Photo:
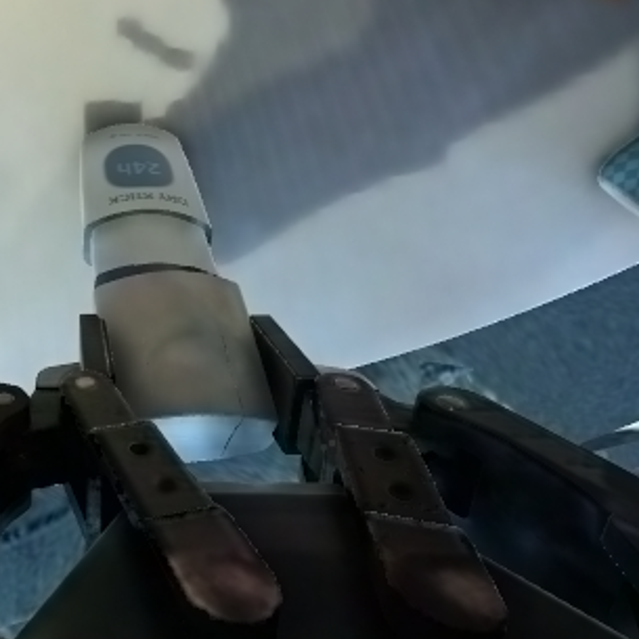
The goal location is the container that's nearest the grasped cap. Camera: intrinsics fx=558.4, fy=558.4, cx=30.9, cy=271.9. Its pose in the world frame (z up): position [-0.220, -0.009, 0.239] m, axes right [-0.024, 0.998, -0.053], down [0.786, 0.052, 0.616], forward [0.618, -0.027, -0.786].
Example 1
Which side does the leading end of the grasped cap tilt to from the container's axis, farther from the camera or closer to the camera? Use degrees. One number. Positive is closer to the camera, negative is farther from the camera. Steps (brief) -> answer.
If it were straight, the grasped cap would be seen about 42° from end-on
It's seen about 53° from end-on
Its tail end leans 53 - 42 = 11° farther from the camera, so its leading end points closer to the camera
Final answer: 11

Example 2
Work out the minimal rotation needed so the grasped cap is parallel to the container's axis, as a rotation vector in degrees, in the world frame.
[3, -11, 0]

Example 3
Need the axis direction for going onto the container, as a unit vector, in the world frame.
[0.00, 0.00, -1.00]

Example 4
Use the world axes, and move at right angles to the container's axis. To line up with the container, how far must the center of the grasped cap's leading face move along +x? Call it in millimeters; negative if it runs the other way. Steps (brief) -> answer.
Move right ≈ -1.8 mm, along [-0.30, 0.95, 0.00]
Move farther from the camera ≈ -0.1 mm, along [0.95, 0.30, 0.00]
x: -1.8 × -0.3 + -0.1 × 0.95 = 0.4 mm
Final answer: 0.4

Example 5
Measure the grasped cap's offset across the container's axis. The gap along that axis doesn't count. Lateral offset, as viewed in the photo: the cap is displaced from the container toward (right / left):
Right

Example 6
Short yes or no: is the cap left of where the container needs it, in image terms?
No

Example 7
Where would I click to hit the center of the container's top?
[155, 294]

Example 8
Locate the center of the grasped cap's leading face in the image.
[163, 302]

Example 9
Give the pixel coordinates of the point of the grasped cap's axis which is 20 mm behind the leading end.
[173, 356]

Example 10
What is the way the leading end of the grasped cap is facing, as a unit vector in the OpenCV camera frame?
[0.01, -0.75, 0.66]

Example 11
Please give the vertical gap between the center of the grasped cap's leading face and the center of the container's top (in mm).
4.1

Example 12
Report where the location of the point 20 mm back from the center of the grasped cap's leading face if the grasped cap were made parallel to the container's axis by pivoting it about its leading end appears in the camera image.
[172, 348]

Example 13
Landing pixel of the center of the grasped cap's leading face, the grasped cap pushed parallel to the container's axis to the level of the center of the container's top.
[161, 293]

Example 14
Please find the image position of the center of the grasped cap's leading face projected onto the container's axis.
[157, 303]

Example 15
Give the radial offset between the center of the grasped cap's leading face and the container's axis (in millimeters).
1.8
